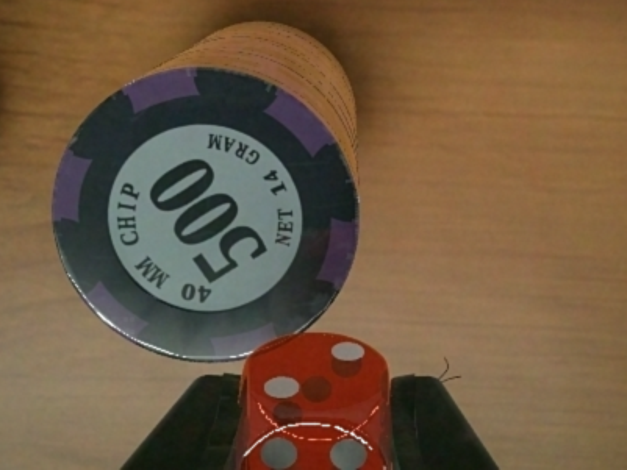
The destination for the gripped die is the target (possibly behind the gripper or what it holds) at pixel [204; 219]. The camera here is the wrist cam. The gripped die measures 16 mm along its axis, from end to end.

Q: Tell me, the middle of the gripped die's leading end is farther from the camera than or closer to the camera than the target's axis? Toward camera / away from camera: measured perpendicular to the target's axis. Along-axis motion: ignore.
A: farther
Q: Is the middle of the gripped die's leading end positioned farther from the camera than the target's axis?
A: yes
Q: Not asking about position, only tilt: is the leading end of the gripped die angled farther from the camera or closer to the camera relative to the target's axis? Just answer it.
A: closer
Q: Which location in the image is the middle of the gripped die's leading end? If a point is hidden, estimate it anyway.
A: [316, 389]
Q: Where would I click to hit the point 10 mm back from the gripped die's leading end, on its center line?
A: [314, 445]
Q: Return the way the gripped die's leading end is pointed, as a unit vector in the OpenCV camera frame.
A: [0.01, -0.26, 0.97]
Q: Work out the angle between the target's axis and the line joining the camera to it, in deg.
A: 20°
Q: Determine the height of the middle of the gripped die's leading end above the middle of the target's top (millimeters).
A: 11.7 mm
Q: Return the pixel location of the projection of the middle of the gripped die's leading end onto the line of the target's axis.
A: [188, 251]
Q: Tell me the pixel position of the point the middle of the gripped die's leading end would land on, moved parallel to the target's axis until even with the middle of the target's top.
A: [319, 344]
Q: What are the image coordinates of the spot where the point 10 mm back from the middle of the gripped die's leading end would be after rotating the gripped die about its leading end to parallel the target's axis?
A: [314, 436]
